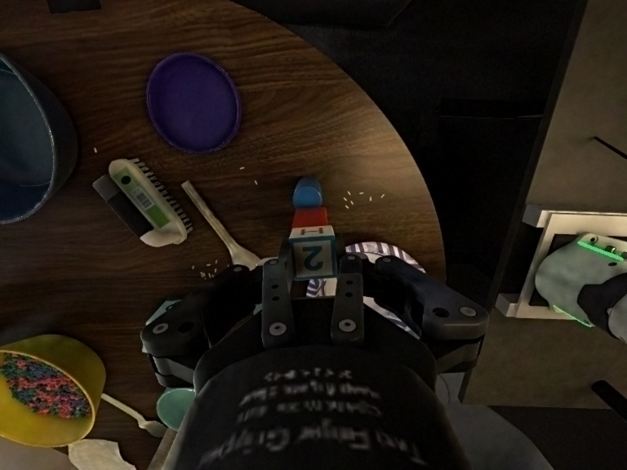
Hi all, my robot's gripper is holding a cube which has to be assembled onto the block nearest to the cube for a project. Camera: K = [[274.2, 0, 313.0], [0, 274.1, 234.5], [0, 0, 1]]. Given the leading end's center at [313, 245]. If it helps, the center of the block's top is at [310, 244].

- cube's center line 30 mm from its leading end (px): [313, 258]
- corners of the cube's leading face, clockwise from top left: [292, 227], [332, 224], [334, 262], [296, 265]
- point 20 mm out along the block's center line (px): [310, 254]
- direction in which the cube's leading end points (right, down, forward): [0.00, -0.26, 0.97]
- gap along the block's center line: 9.1 mm
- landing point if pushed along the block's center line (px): [313, 241]
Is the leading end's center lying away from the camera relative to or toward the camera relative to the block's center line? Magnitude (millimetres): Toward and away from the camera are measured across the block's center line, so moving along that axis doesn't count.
toward, 2.8 mm
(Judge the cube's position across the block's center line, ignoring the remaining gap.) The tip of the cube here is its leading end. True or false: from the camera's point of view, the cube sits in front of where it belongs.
True
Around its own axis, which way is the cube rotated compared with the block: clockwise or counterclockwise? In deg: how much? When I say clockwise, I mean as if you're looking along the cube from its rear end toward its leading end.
counterclockwise, 1.6°
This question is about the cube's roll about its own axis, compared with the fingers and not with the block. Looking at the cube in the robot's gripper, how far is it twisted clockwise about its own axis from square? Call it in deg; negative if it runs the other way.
-1.4
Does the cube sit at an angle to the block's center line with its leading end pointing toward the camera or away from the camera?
away
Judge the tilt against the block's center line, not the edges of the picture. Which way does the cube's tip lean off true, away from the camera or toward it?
Away
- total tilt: 5.7°
